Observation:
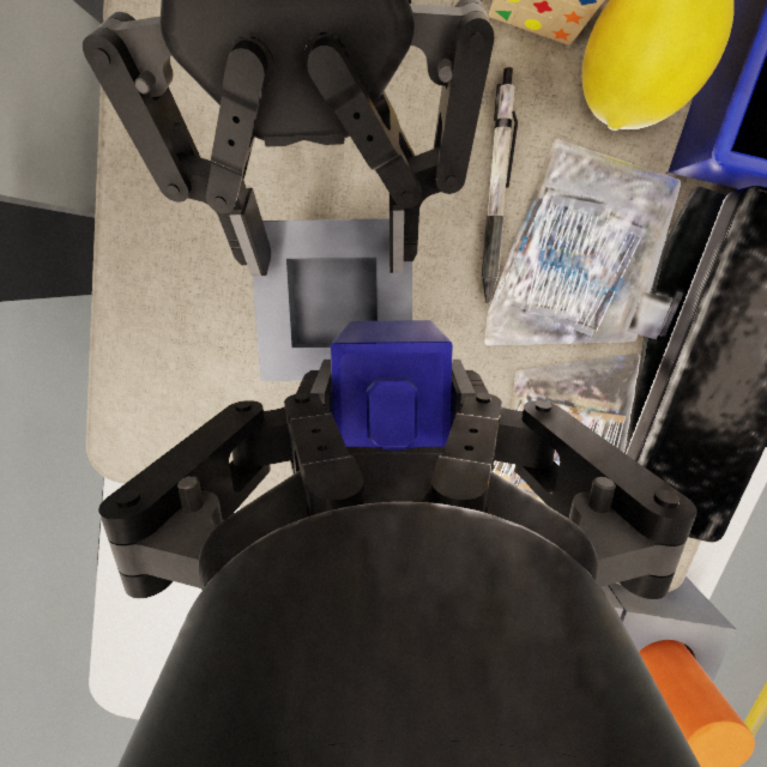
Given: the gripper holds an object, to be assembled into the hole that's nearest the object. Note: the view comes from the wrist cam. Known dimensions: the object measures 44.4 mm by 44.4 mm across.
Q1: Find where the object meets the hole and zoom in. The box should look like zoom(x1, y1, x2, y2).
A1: zoom(200, 140, 580, 520)
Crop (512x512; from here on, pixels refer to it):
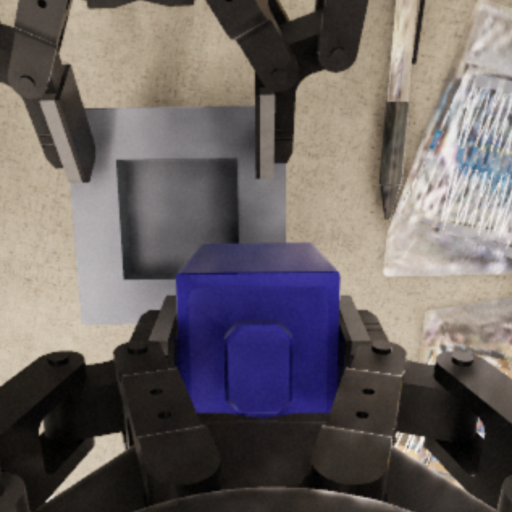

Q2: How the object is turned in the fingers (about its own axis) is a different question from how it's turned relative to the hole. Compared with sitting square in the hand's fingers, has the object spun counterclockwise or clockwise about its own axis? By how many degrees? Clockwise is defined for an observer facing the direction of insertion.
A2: Counterclockwise, 1 degree

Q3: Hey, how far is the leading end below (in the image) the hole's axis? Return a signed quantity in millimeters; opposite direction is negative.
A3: +30.0

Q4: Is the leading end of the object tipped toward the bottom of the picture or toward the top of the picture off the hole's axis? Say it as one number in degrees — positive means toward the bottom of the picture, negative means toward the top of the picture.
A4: 0

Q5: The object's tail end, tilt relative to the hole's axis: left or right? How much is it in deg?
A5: Right, 1 degree

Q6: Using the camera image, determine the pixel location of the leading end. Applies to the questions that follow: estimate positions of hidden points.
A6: x=257, y=298

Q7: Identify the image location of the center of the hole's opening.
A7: x=179, y=220

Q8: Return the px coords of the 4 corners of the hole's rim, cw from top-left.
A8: x=115, y=158, x=237, y=156, x=240, y=279, x=123, y=280

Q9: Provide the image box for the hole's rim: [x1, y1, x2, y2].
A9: [115, 156, 240, 280]

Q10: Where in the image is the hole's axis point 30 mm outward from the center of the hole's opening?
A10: x=167, y=226

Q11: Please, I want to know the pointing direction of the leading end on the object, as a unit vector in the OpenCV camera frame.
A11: [0.01, -0.24, 0.97]

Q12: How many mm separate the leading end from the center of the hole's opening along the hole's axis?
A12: Hard to tell when looking along the axis: probably 0 to 18 mm. A look from the side would help.

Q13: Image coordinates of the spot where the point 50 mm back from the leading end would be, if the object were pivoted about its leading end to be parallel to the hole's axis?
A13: x=255, y=329

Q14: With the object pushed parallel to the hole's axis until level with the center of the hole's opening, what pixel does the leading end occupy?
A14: x=258, y=292

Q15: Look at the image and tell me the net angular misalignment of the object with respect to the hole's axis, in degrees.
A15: 1 degree
